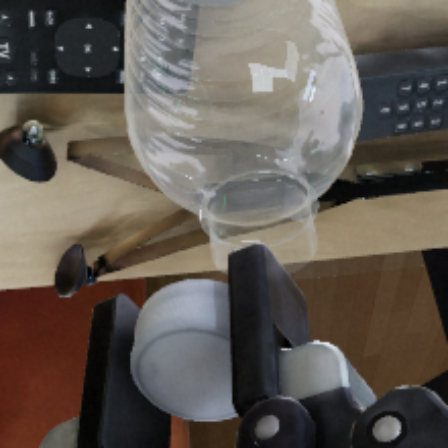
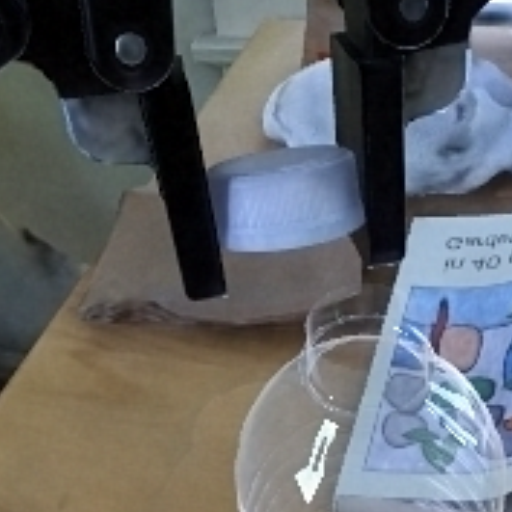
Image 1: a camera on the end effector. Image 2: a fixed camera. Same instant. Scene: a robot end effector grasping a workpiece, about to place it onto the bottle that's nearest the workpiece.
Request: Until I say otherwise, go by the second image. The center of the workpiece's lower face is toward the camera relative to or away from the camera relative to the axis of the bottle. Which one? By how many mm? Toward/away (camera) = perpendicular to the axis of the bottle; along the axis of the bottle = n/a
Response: away, 4.8 mm

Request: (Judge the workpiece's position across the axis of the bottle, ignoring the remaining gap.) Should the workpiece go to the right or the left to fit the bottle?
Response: It should go to the right.

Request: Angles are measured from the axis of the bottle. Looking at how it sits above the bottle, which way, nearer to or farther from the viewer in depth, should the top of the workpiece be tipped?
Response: Toward the viewer

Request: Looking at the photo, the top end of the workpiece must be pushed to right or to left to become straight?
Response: right

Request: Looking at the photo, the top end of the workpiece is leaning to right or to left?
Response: left
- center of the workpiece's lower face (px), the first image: (206, 335)
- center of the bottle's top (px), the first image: (259, 215)
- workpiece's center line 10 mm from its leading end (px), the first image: (200, 368)
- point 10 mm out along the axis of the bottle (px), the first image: (264, 251)
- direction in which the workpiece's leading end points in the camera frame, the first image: [0.10, -0.54, 0.84]
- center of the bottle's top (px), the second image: (367, 359)
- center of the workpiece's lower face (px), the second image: (288, 227)
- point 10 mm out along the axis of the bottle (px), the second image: (367, 323)
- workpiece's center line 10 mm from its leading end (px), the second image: (280, 171)
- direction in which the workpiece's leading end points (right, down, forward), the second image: [0.13, 0.93, 0.33]
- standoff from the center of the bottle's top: 30.4 mm
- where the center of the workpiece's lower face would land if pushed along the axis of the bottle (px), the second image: (300, 345)
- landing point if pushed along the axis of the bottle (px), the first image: (196, 218)

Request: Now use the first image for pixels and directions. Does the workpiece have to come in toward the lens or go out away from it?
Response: out

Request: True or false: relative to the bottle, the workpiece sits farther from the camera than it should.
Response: False

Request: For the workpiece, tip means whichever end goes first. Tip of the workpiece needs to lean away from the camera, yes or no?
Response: No
